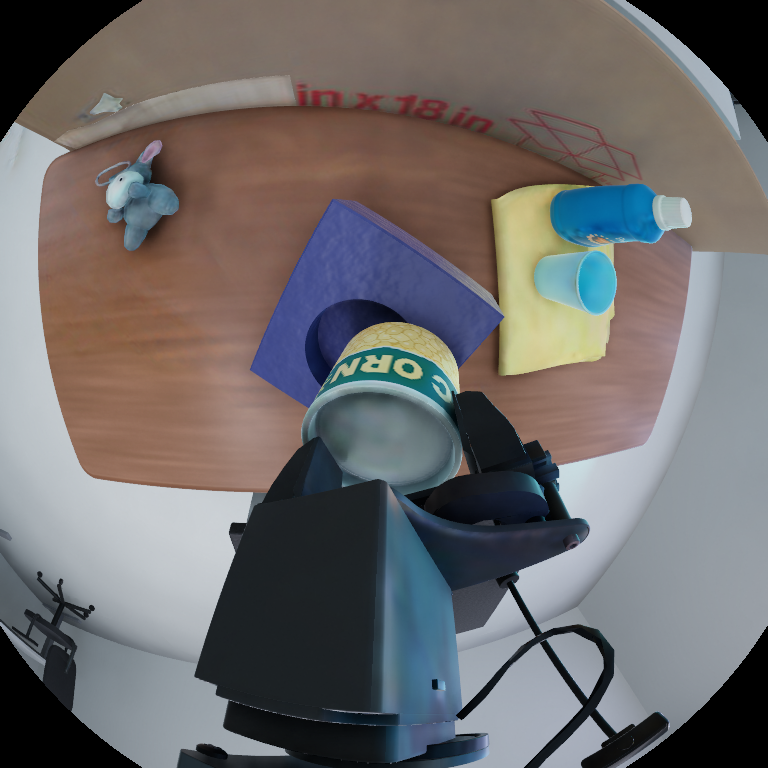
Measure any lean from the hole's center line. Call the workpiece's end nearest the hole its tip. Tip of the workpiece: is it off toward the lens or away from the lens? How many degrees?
Toward the lens, 2°
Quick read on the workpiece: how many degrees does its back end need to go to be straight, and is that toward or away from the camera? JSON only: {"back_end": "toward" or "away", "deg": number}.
{"back_end": "toward", "deg": 2}
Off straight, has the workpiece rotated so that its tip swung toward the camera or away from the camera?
Toward the camera
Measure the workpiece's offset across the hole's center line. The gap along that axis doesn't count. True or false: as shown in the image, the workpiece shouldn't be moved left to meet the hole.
False
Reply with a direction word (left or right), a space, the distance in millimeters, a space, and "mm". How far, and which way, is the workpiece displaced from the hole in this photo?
right 23 mm
